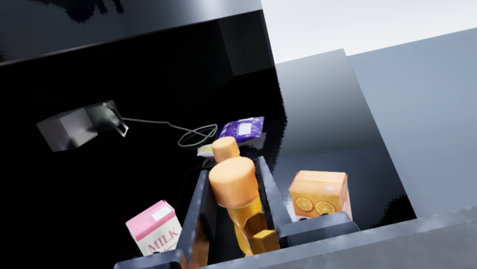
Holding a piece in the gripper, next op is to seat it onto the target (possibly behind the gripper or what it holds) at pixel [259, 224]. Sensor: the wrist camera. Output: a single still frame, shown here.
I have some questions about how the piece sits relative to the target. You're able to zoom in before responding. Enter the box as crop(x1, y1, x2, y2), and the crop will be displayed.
crop(170, 139, 300, 269)
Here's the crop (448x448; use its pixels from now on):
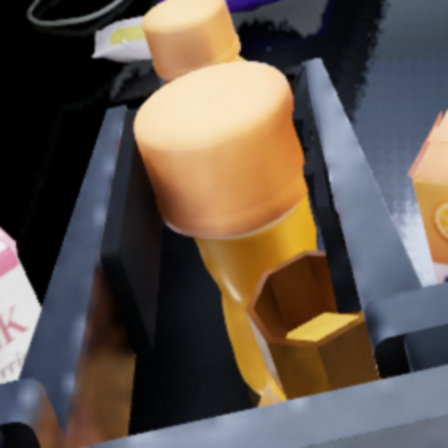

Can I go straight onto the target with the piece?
Not yet. Move the piece 6.8 mm right and 10.7 mm to the near side. Then push it straight on.

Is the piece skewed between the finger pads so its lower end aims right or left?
right
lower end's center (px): [236, 184]
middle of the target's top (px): [310, 294]
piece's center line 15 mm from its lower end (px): [215, 118]
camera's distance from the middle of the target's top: 18.0 cm
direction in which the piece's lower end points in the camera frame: [0.27, 0.90, 0.35]
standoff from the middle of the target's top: 21.3 mm
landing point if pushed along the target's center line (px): [265, 270]
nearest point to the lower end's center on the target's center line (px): [281, 204]
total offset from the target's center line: 12.7 mm
